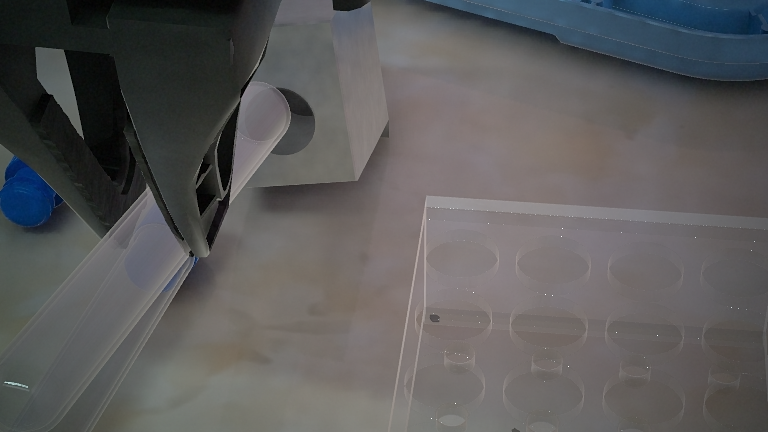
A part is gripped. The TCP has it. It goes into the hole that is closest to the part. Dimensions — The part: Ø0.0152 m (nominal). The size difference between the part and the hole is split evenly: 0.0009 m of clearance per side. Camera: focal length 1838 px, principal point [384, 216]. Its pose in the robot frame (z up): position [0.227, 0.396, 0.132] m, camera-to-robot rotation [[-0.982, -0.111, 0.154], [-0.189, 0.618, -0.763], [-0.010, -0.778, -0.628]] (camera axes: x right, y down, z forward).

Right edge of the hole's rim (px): [315, 124]
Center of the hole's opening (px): [279, 121]

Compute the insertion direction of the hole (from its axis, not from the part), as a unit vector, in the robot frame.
[0.00, -0.97, -0.25]

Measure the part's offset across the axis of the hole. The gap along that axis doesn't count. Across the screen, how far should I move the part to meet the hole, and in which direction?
3 mm to the right

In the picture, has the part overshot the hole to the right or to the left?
It has overshot to the left.

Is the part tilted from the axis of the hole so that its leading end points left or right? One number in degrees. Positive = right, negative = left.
0
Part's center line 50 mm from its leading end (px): [195, 188]
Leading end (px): [258, 113]

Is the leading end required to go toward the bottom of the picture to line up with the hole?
Yes

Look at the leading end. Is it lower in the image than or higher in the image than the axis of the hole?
Higher

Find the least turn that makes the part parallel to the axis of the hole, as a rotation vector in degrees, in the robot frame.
[-3, 0, 1]

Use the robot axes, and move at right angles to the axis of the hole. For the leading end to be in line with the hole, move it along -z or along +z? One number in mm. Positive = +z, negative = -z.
-5
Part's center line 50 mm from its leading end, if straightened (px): [197, 201]
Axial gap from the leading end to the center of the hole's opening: 8 mm
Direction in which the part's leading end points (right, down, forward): [0.19, -0.36, 0.91]
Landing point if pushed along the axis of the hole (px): [266, 100]

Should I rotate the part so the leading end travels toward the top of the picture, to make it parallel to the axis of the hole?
Yes

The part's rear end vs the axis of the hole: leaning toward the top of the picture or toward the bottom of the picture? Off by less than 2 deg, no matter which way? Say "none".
Up
